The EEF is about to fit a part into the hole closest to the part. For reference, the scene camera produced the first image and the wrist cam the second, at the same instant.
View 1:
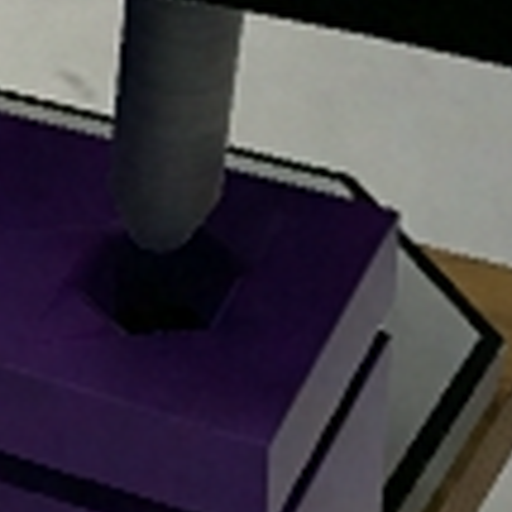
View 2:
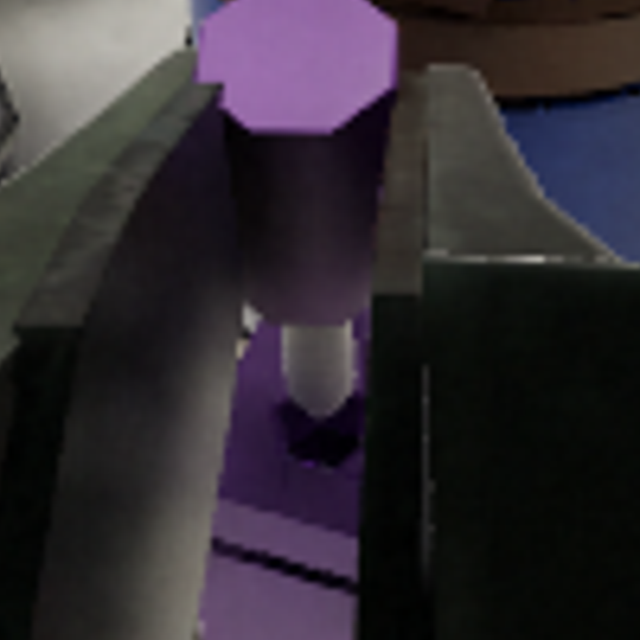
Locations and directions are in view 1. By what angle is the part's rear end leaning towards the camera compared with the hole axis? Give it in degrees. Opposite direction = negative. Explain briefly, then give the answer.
If it were straight, the part would be seen about 46° from end-on
It's seen about 45° from end-on
Its rear end leans 46 - 45 = 1° nearer to the camera, so its leading end points further from the camera
=> 1

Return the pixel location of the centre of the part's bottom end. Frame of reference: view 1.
(158, 235)

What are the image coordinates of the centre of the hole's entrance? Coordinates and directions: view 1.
(159, 274)

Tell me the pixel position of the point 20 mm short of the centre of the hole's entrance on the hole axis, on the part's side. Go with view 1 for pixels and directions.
(158, 3)

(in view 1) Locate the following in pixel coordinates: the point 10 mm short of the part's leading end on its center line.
(173, 103)

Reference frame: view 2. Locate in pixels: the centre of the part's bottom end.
(322, 402)

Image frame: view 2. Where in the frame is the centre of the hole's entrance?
(324, 424)

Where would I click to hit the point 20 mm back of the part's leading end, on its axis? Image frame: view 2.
(313, 279)

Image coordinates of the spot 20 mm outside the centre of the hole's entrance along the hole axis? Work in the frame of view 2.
(319, 288)

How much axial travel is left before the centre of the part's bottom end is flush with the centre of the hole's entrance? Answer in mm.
3.3 mm

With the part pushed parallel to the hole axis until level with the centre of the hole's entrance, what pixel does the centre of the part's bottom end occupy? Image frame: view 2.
(322, 423)

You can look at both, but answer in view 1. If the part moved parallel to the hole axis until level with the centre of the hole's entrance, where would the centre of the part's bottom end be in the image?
(158, 276)
